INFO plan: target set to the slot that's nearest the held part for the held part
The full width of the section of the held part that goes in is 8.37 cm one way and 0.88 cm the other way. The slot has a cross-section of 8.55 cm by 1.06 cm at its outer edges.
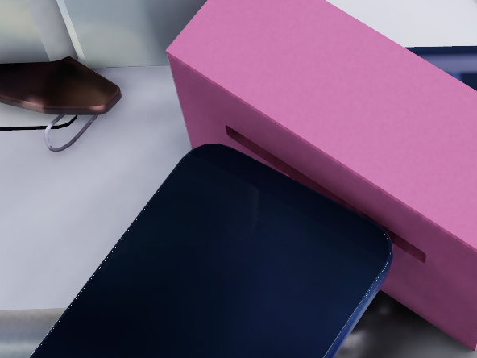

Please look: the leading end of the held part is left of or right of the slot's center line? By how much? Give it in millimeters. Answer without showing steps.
left, 6.7 mm

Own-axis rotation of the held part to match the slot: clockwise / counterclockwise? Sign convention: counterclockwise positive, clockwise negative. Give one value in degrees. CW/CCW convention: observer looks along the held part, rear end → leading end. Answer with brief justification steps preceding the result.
Across its leading end, its midline runs from (219, 144) to (388, 233)
Matched to the slot, that would run from (219, 141) to (388, 236)
So it's rolled about 4° counterclockwise
=> -4

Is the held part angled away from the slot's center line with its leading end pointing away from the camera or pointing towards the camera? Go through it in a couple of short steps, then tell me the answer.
If it were straight, the held part would be seen about 73° from end-on
It's seen about 66° from end-on
Its rear end leans 73 - 66 = 7° towards the camera, so its leading end points away from the camera
=> away

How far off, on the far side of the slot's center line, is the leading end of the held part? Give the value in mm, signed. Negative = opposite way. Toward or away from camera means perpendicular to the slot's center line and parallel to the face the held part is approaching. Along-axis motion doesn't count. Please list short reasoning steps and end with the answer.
Leading end at (302, 187), slot at (323, 192)
Gap along the axis ≈ 4.6 mm
Pushed straight in, it lands at (310, 177)
Its miss has a component of 3.6 px towards the camera
Scale that way ≈ 0.86 px/mm
Offset = 3.6 / 0.86 = 4.2 mm
=> -4.2

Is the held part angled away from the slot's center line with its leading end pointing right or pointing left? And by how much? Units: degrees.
left, 2°

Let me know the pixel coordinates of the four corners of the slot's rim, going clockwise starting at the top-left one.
(224, 123), (426, 253), (425, 264), (227, 135)

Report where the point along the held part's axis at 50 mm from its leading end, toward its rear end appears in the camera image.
(222, 299)

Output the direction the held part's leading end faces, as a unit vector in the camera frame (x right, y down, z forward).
[0.55, -0.74, 0.39]

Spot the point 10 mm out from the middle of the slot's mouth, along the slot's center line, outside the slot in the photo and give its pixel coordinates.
(306, 214)

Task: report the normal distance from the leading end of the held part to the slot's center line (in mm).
7.9 mm
